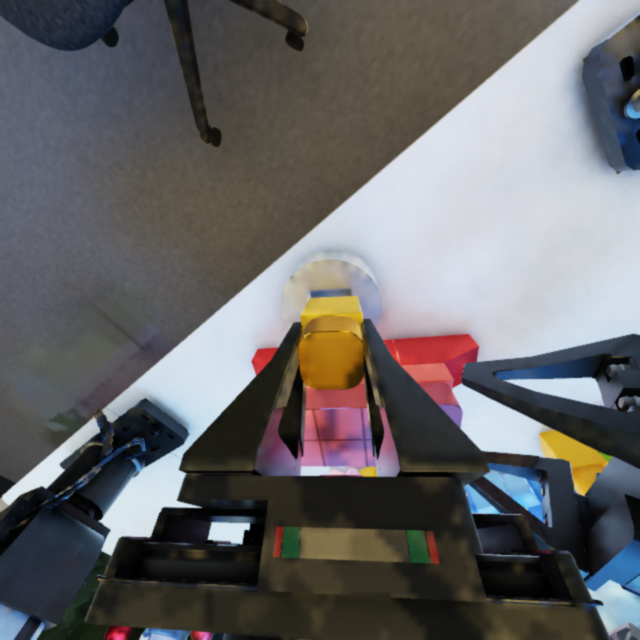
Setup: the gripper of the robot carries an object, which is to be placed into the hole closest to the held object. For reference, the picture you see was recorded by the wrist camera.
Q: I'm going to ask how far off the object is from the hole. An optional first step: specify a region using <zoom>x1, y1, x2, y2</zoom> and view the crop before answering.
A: <zoom>230, 280, 410, 460</zoom>
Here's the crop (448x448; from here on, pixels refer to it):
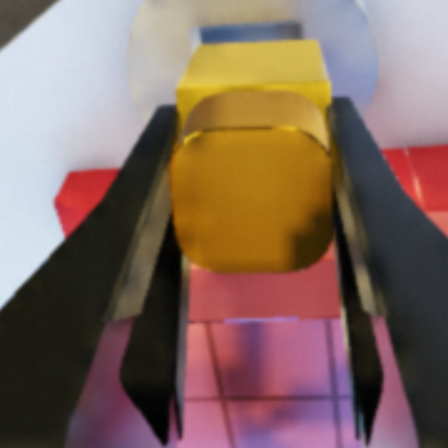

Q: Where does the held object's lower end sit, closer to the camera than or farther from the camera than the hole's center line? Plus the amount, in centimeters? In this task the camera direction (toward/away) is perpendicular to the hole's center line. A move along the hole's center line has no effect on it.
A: 0.27 cm closer

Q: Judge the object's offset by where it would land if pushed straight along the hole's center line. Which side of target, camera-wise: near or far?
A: Near.

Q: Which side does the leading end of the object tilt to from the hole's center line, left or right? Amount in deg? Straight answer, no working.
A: 0.1° left

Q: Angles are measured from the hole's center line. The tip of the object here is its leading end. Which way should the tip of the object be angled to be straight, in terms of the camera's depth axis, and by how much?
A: Toward the camera, 9.2°

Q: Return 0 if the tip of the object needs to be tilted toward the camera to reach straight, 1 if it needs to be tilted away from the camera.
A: 0

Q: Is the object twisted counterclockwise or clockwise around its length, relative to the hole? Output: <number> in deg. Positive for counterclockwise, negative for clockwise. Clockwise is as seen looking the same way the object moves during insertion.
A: -2.3

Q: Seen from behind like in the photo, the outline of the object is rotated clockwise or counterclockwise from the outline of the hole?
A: clockwise

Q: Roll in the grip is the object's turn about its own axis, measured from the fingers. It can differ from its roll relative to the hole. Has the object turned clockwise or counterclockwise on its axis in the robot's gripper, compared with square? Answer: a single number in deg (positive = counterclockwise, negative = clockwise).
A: -1.0
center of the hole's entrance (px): (249, 74)
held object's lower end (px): (259, 99)
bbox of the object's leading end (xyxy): [196, 39, 320, 156]
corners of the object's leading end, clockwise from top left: (196, 44), (318, 39), (320, 153), (205, 156)
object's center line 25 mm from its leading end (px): (257, 134)
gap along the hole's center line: 2.04 cm
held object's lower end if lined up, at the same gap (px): (245, 107)
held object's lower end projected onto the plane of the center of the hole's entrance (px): (262, 67)
